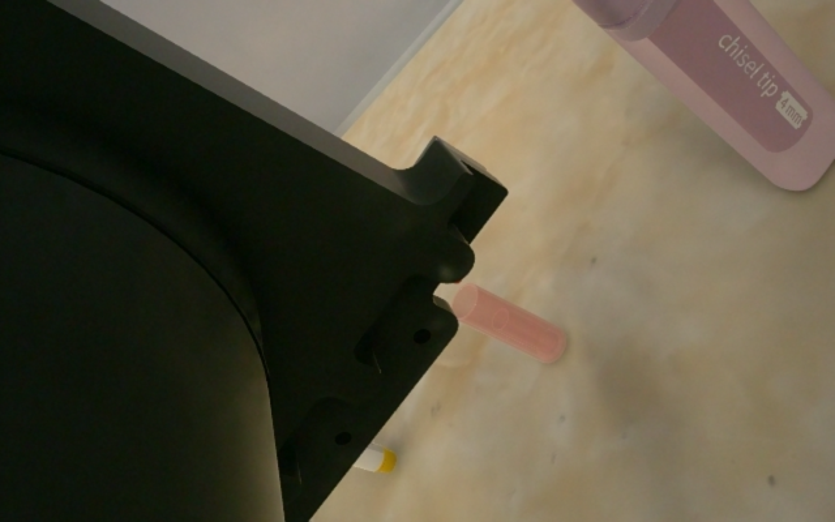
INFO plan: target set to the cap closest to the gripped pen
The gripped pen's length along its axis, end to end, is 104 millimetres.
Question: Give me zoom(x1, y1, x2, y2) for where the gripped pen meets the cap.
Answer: zoom(420, 220, 560, 360)
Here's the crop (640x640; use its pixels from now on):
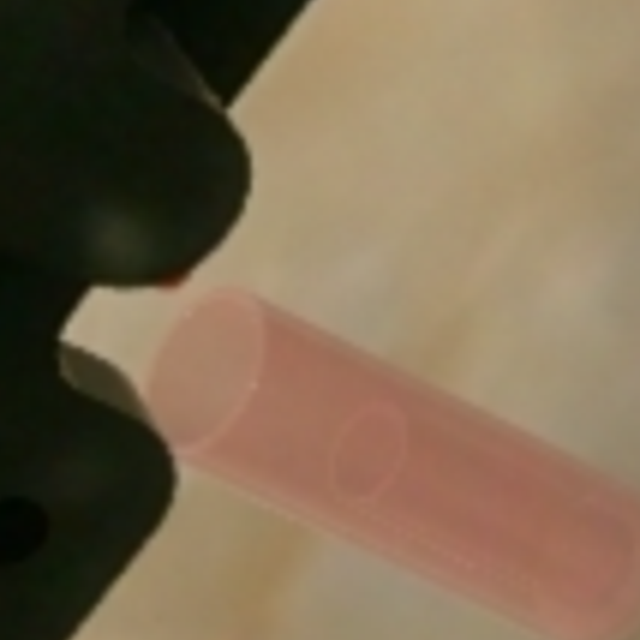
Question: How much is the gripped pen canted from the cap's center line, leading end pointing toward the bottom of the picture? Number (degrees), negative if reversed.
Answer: 0
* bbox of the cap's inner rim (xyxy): [148, 296, 256, 445]
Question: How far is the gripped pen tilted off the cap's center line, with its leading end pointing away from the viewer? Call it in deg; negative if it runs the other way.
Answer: 0
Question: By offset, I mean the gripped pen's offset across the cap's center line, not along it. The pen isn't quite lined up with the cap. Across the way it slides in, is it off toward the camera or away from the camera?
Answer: away
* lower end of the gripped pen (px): [187, 278]
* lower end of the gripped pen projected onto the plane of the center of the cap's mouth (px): [224, 297]
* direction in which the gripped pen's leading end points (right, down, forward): [0.78, 0.39, 0.49]
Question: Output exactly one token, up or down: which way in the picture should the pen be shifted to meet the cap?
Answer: down
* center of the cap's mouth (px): [201, 370]
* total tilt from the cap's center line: 0°
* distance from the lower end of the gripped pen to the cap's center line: 5 mm
